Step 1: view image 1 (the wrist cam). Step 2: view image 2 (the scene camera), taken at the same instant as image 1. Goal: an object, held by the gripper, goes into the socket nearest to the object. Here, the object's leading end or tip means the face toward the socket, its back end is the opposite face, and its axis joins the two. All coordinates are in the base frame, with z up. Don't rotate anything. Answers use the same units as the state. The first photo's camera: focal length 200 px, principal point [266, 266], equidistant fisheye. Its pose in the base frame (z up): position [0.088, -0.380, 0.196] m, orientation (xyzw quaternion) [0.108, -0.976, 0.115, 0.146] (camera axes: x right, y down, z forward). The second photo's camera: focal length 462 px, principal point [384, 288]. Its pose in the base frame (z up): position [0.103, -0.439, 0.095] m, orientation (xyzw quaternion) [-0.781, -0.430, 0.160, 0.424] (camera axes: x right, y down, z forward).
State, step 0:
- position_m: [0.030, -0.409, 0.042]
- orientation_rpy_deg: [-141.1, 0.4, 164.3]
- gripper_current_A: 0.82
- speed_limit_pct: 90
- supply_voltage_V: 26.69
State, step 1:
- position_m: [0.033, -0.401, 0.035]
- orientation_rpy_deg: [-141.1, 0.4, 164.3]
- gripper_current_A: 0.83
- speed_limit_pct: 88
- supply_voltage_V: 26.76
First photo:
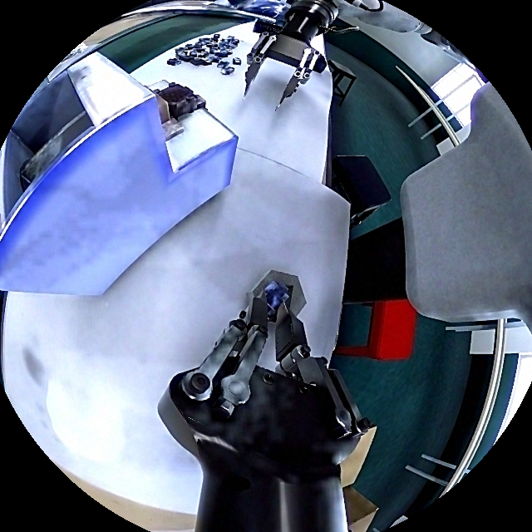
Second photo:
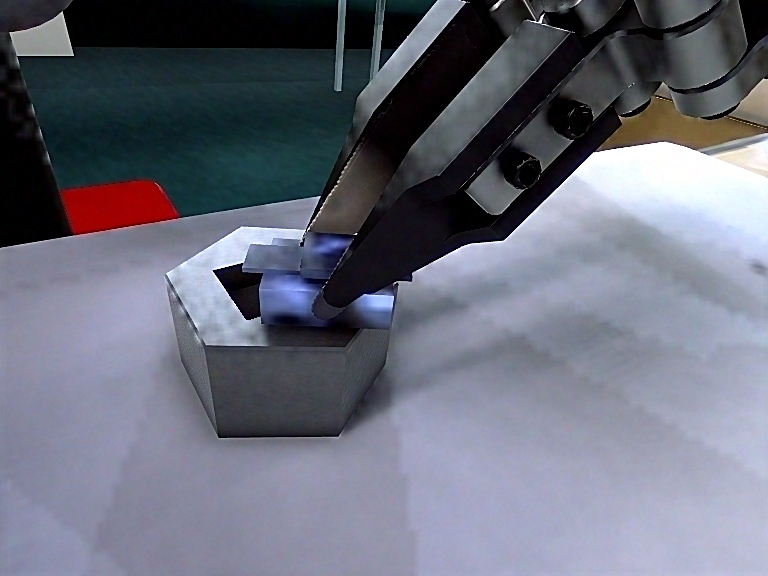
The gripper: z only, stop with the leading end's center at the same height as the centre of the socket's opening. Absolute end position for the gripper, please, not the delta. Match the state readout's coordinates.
[0.033, -0.401, 0.035]

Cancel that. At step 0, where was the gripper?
[0.030, -0.409, 0.042]

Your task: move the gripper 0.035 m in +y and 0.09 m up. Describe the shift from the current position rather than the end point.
[0.000, 0.035, 0.090]
